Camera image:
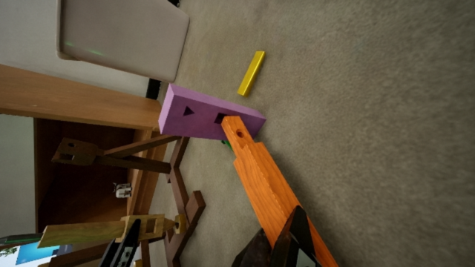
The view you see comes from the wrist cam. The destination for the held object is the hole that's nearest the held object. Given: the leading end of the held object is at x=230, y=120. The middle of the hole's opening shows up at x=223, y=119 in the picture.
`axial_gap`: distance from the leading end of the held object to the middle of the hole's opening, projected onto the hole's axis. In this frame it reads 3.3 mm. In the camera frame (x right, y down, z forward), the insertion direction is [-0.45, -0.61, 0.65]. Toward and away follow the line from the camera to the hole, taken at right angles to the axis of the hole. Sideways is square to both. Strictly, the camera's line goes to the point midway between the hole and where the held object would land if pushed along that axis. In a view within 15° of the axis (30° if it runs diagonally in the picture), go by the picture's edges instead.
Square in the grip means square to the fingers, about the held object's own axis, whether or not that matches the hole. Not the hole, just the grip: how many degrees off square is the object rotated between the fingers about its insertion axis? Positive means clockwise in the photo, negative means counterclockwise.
-8°
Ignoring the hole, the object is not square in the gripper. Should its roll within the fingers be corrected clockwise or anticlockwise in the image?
Clockwise
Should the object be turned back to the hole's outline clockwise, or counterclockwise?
clockwise
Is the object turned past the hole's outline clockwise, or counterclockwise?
counterclockwise
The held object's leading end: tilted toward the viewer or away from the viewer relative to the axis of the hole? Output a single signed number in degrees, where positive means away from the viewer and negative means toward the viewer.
-9
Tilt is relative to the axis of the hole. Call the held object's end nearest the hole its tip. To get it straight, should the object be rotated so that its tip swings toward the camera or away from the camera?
Away from the camera
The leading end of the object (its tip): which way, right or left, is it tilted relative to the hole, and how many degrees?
Right, 7°
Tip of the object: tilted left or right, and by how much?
Right by 7°
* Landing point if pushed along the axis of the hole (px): x=228, y=118
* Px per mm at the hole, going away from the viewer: 0.7
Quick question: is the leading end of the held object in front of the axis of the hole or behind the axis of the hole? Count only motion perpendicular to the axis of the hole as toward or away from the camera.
Behind
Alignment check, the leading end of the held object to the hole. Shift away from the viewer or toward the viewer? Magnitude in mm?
3 mm toward
